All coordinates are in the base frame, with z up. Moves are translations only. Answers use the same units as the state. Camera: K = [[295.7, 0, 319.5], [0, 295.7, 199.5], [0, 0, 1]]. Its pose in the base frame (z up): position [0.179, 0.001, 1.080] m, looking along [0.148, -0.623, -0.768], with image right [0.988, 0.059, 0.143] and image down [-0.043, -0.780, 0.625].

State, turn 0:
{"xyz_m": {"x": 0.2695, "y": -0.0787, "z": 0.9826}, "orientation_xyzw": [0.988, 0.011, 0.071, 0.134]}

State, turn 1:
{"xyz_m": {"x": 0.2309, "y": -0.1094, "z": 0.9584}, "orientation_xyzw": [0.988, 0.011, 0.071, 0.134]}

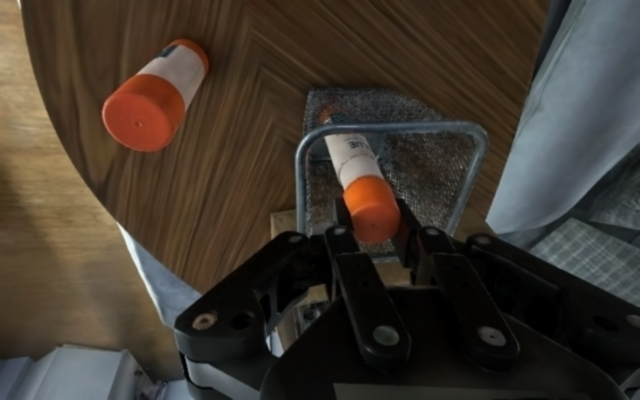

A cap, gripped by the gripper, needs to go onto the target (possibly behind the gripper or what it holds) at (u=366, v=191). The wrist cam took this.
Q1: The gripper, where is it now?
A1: {"x": 0.2309, "y": -0.1094, "z": 0.9584}

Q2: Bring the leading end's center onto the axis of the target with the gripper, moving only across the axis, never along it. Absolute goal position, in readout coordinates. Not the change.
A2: {"x": 0.2317, "y": -0.1087, "z": 0.9584}
